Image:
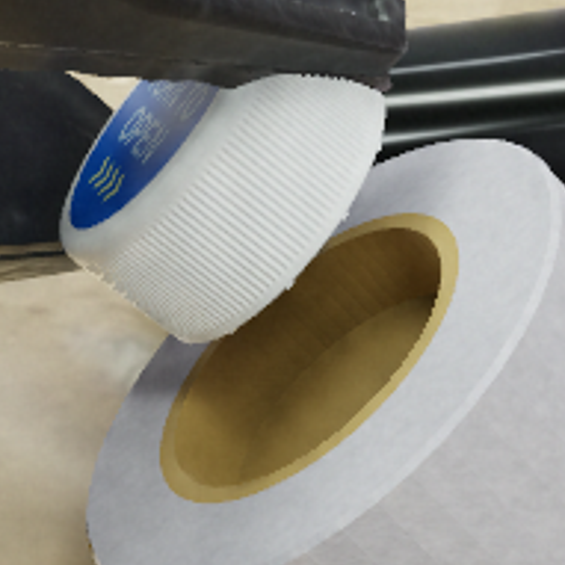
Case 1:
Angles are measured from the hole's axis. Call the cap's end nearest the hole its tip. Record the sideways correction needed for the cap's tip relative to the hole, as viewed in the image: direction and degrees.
Left, 8.4°
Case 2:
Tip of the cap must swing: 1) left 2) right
1
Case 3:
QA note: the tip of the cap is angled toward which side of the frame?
Right
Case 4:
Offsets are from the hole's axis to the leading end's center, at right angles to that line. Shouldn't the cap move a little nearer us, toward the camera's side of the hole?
Yes
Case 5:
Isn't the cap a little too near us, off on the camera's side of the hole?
No
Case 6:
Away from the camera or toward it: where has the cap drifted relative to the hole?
Away from it
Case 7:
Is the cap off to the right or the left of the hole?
It's off to the right.
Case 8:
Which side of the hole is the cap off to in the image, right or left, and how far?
Right, 7.2 mm
